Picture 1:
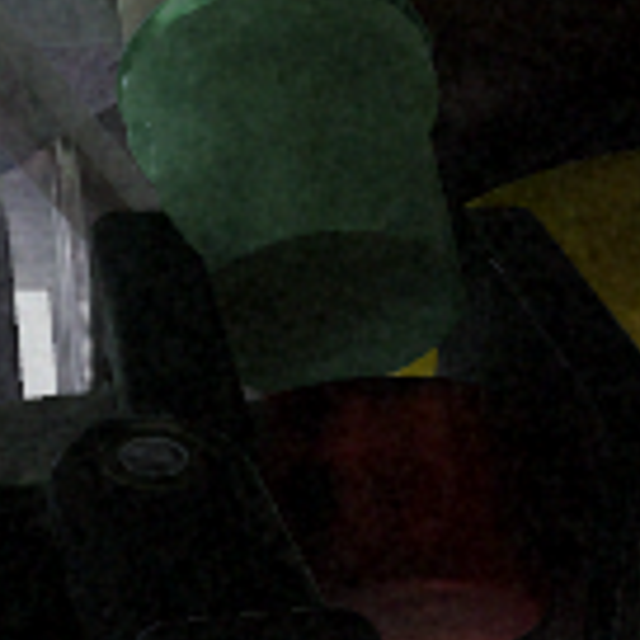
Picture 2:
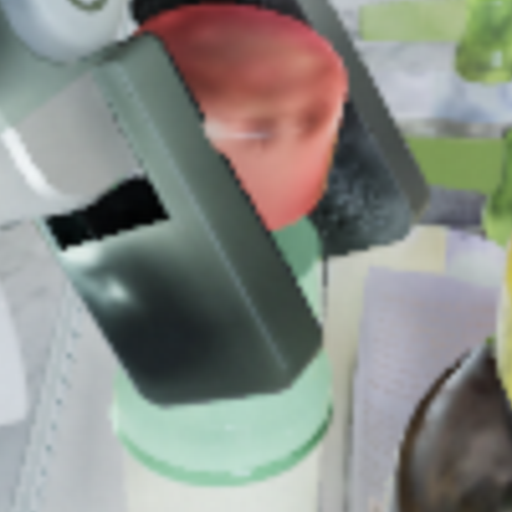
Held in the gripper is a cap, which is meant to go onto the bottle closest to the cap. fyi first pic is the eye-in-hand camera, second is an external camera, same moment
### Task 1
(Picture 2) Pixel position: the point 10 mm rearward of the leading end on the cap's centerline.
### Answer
(229, 84)

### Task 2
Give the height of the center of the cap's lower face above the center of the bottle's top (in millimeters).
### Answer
10.4 mm

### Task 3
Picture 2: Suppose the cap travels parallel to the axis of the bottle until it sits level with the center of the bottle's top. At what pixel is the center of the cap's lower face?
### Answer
(220, 244)

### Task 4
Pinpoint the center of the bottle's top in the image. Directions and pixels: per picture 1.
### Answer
(323, 316)

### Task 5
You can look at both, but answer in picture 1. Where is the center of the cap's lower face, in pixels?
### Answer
(351, 438)

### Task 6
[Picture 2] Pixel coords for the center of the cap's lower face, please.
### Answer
(218, 163)

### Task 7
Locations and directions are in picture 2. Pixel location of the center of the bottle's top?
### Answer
(221, 245)

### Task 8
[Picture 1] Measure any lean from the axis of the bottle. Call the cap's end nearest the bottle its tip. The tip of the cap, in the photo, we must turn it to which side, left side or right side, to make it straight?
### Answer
left

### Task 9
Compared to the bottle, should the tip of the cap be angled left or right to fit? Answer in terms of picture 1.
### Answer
Left.

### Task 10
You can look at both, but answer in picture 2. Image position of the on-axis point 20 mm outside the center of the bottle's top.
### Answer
(215, 84)

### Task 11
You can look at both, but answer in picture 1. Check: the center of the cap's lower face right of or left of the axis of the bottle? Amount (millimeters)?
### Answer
Right, 0.2 mm

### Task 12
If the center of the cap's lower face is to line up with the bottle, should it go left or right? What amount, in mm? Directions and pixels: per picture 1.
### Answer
Left, 0.2 mm

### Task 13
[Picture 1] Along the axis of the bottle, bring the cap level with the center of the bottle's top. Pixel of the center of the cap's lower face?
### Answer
(325, 315)

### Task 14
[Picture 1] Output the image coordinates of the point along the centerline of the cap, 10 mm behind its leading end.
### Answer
(374, 580)

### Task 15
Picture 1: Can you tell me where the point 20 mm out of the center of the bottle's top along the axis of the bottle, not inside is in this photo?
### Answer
(374, 567)

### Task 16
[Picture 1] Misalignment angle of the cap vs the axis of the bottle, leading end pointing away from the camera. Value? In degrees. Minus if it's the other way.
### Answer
-9

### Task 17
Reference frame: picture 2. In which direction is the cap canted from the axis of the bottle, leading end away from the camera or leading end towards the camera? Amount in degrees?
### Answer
Away, 5°
